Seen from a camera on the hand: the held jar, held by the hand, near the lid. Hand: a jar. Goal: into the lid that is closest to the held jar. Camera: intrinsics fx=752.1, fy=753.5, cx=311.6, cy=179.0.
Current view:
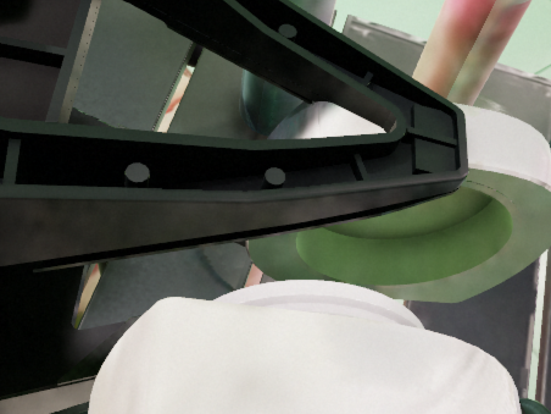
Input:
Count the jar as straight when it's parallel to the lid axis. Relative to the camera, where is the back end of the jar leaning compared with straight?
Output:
Toward the camera

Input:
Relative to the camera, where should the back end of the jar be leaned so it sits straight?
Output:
Away from the camera

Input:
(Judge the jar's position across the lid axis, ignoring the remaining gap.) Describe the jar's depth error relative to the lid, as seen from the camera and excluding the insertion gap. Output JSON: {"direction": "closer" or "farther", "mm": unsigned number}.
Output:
{"direction": "closer", "mm": 16.5}

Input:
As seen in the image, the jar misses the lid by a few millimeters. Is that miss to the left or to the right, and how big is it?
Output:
To the left, 17.1 mm
